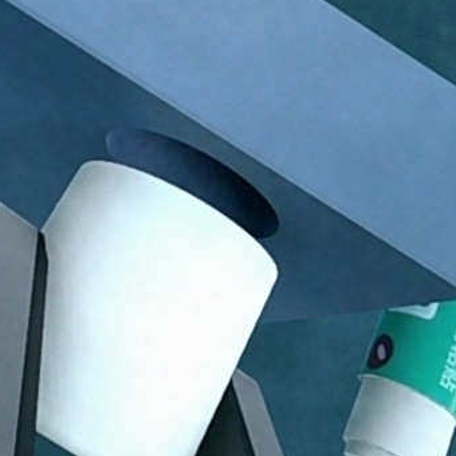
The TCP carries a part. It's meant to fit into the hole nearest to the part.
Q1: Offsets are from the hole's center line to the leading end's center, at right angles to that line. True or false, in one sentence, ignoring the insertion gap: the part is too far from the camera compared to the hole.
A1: False, it is not too far from the camera.
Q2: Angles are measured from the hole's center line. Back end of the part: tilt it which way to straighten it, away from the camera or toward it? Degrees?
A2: Toward the camera, 2°
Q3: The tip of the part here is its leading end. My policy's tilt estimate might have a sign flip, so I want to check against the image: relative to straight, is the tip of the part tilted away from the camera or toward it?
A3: The tip is tilted toward the camera.
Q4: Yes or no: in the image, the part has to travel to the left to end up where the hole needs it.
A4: Yes
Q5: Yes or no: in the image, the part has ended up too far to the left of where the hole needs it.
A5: No
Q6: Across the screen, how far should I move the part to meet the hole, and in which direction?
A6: 0.7 mm to the left
